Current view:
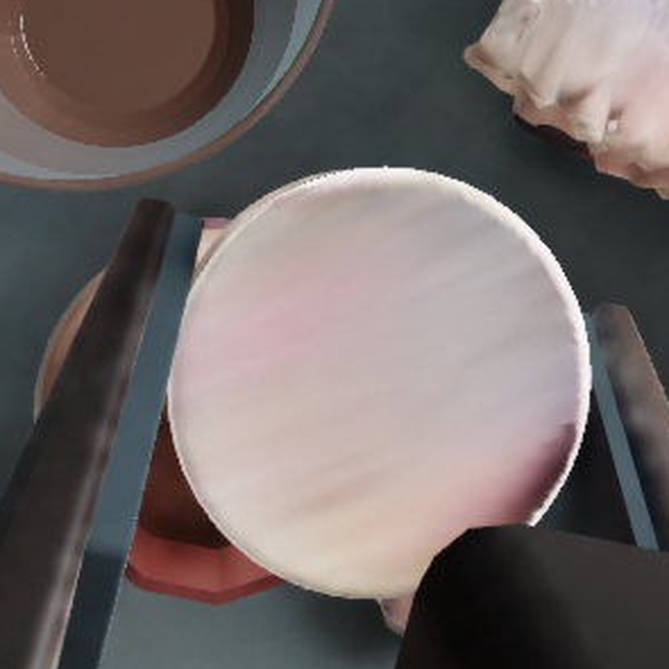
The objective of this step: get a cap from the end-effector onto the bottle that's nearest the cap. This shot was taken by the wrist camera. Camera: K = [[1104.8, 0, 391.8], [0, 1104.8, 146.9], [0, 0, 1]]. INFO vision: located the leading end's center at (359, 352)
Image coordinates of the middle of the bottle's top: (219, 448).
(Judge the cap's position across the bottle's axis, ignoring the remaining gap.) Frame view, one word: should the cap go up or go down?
down
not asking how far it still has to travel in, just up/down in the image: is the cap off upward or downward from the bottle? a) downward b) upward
b
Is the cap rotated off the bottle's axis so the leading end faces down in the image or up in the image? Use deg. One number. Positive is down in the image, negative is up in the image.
-1
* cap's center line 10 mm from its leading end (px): (373, 368)
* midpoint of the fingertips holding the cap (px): (365, 337)
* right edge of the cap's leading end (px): (536, 348)
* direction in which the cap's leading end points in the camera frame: [-0.17, 0.03, 0.98]
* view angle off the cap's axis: 12°
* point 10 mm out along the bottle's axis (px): (221, 469)
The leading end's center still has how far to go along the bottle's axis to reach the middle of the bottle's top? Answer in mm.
Can't tell exactly from nearly end-on: probably 1 to 16 mm. A look from the side would settle it.
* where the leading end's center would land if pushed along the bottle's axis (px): (351, 345)
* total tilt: 1°
